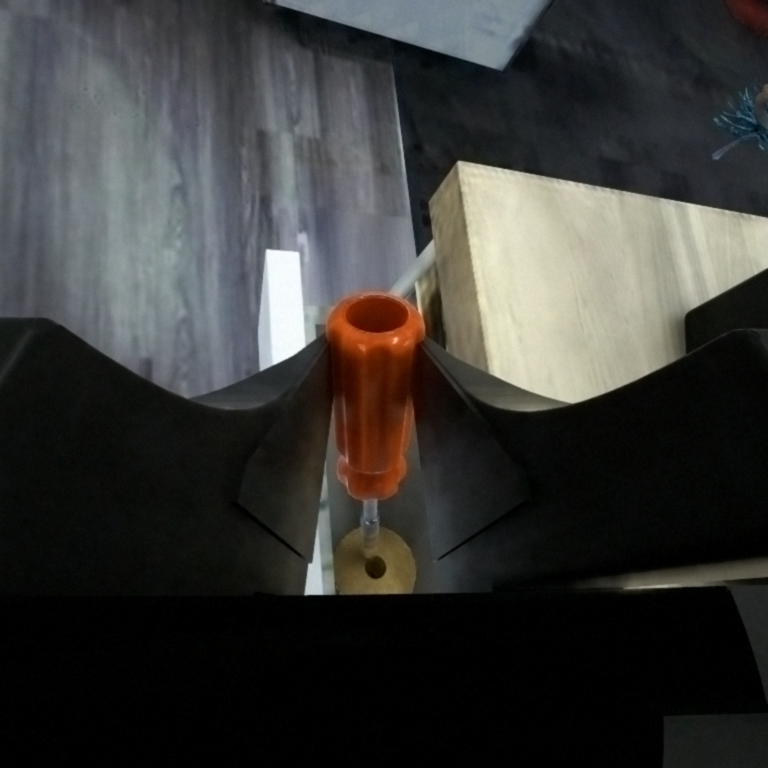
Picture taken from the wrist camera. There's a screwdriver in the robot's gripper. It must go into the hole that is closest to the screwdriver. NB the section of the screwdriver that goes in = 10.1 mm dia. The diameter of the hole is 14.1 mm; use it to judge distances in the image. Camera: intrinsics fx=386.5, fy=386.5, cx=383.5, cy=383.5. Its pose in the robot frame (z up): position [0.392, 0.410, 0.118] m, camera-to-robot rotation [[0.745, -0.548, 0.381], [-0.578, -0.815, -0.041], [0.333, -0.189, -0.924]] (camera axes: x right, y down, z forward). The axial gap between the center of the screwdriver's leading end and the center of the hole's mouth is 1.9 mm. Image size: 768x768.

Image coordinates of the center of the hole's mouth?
[375, 567]

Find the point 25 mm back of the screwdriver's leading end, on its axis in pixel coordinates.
[369, 542]

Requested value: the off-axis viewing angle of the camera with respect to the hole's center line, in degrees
23

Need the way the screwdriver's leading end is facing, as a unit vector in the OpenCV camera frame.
[-0.04, 0.70, 0.72]

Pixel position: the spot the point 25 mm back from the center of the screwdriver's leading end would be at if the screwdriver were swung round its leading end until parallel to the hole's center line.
[378, 542]

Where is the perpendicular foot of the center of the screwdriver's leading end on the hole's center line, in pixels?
[376, 565]

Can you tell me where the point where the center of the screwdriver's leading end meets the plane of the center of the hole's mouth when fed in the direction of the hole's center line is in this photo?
[368, 559]

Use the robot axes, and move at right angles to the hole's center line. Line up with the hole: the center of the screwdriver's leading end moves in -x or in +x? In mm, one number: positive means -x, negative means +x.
-0.5

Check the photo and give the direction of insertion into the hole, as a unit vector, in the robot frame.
[-0.29, -0.44, -0.85]

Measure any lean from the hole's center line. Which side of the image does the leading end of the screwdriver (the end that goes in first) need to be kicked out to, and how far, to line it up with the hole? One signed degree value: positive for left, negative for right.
12°

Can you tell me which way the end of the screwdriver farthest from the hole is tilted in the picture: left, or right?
Left

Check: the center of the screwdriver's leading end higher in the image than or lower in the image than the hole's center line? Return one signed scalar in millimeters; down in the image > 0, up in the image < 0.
-4.3

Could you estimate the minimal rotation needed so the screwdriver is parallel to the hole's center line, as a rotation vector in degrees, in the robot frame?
[8, 7, -6]

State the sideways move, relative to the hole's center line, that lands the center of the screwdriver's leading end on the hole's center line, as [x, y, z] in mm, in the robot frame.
[0.5, -5.8, 2.8]

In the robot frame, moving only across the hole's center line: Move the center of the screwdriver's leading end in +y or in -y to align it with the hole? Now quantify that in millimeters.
5.8 mm -y
